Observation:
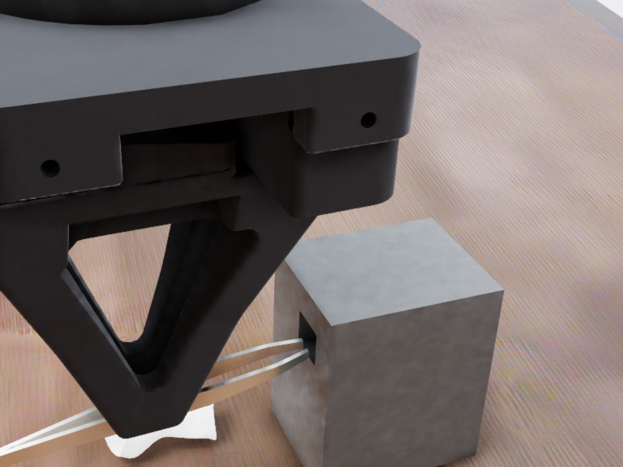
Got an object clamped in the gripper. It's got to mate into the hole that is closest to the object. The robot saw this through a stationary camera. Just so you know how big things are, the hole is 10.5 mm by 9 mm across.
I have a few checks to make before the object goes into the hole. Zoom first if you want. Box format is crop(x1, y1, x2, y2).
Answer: crop(190, 270, 350, 430)
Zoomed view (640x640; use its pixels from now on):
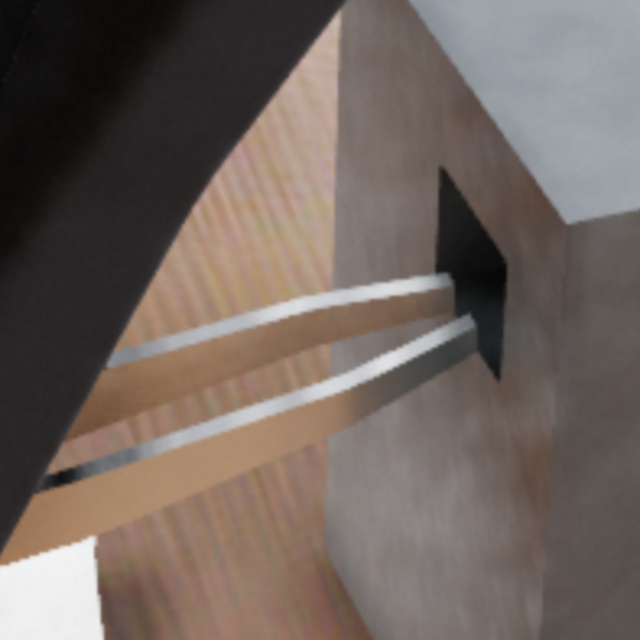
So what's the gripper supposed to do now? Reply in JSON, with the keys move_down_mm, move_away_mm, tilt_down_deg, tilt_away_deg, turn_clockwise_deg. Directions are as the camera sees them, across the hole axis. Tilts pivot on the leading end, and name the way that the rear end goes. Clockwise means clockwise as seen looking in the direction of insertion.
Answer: {"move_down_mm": -2.2, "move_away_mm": 1.2, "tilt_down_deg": -8, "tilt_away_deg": -6, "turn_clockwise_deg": -15}
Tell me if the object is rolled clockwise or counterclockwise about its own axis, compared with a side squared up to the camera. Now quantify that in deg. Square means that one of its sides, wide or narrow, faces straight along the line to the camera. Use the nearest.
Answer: Counterclockwise, 33.6 deg
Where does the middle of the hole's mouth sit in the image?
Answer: (470, 273)
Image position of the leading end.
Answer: (462, 312)
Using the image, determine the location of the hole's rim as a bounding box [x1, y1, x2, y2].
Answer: [434, 161, 507, 385]
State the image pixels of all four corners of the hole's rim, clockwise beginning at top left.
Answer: (440, 161), (507, 261), (500, 385), (434, 283)
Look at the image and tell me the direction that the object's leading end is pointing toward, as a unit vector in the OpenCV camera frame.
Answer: [0.91, -0.30, 0.27]
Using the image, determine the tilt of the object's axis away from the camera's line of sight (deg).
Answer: 77.0 deg
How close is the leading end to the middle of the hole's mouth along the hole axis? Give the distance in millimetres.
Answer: 1.4 mm
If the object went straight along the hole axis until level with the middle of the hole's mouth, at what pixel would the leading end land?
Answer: (483, 307)
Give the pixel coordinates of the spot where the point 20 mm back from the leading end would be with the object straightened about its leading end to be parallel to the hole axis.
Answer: (137, 382)
